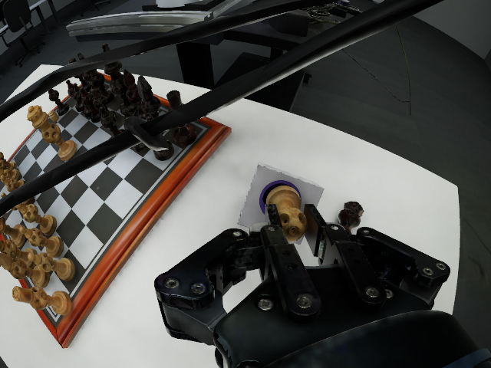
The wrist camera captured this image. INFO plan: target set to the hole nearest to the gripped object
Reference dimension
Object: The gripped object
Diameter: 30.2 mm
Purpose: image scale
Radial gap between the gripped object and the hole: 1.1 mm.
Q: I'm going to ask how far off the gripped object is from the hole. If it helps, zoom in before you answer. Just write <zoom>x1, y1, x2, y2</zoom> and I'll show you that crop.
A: <zoom>220, 160, 320, 260</zoom>
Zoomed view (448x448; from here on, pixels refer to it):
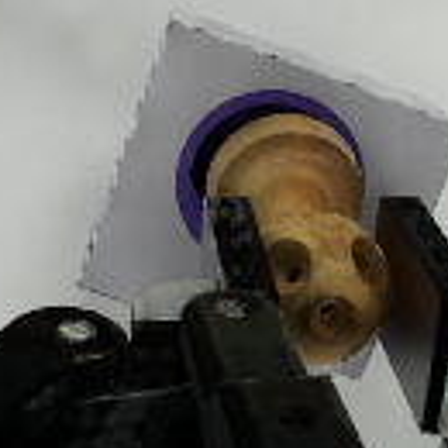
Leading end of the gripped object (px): [282, 185]
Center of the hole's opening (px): [270, 184]
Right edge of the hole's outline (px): [351, 184]
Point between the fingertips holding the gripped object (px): [305, 255]
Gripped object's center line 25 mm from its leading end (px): [302, 240]
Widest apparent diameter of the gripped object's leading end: 154 px
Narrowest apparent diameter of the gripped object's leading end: 140 px
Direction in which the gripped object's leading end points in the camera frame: [0.01, -0.31, 0.95]
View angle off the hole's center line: 14°

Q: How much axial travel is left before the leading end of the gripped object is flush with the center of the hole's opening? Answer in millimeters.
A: Hard to tell when looking along the axis: probably 0 to 16 mm. A side view would settle it.
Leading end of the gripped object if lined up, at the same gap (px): [272, 189]
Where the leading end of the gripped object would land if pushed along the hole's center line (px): [280, 180]

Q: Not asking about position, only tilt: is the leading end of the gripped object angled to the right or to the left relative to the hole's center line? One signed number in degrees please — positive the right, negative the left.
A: -3

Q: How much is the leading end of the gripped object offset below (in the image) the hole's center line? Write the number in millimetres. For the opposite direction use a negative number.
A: -1

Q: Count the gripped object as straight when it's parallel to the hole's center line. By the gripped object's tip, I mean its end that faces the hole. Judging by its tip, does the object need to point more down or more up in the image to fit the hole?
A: down

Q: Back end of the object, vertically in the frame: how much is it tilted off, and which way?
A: 9°, down
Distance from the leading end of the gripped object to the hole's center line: 2 mm
